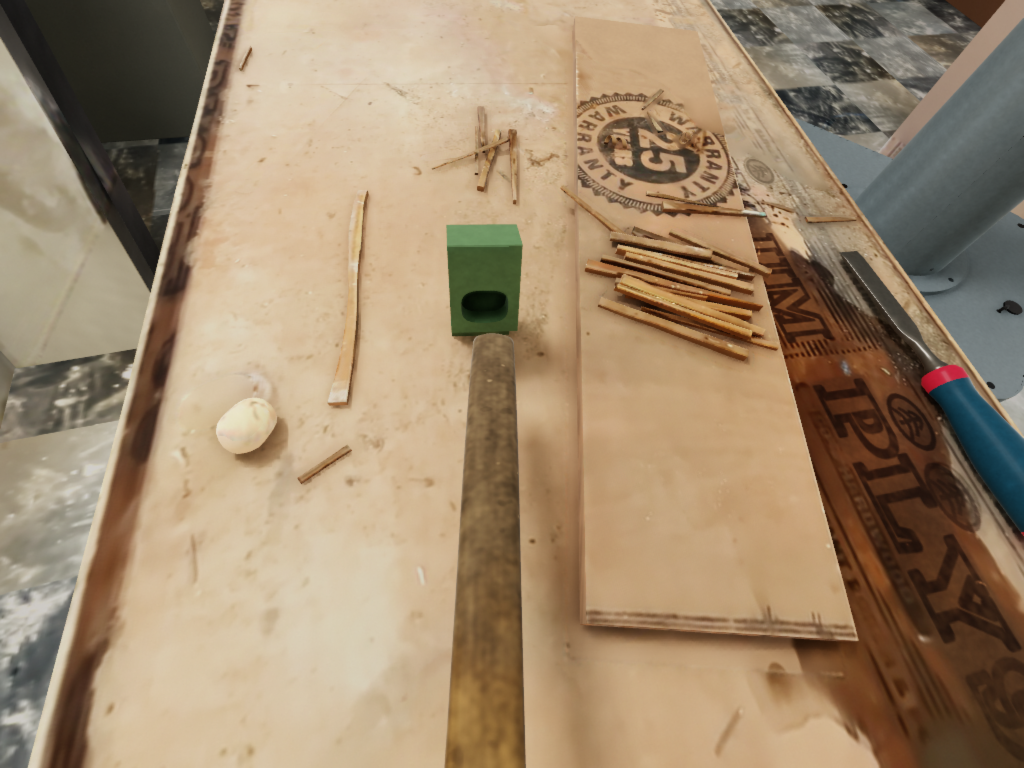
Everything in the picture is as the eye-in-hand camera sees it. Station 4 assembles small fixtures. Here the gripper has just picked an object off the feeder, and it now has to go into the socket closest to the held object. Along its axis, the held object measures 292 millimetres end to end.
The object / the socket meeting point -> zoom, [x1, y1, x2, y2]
[370, 230, 580, 440]
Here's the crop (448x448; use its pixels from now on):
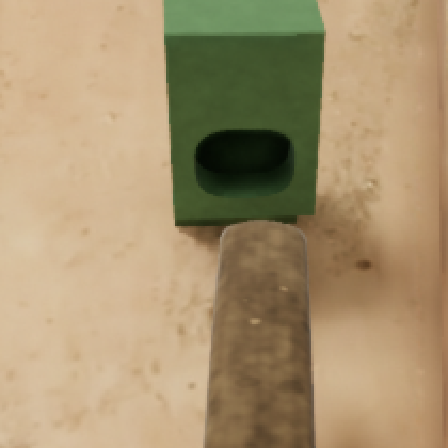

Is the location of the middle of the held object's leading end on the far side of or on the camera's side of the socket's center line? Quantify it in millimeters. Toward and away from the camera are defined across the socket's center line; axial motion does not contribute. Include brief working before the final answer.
Leading end at (263, 240), socket at (245, 164)
Gap along the axis ≈ 34.1 mm
Pushed straight in, it lands at (253, 173)
Its miss has a component of 10.5 px away from the camera
Scale that way ≈ 2.8 px/mm
Offset = 10.5 / 2.8 = 3.8 mm
Answer: Far side, 3.8 mm

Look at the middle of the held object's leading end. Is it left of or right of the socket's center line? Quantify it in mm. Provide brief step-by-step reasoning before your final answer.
Leading end at (263, 240), socket at (245, 164)
Gap along the axis ≈ 34.1 mm
Pushed straight in, it lands at (253, 173)
Its miss has a component of 7.1 px right
Scale that way ≈ 3.29 px/mm
Offset = 7.1 / 3.29 = 2.2 mm
Answer: Right, 2.2 mm

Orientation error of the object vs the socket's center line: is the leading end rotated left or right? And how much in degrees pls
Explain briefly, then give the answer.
Leading end at (263, 240)
50 mm back along its center line: (261, 368)
If it were straight, that would be at (280, 363)
The difference has a component of 20.3 px left
At about 4.11 px/mm, that's 20.3 / 4.11 = 4.9 mm
Its back end leans asin(4.9 / 50) = 6° that way, so its leading end points right
Answer: Right, 6 deg
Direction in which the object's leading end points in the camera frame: [-0.02, -0.69, 0.72]
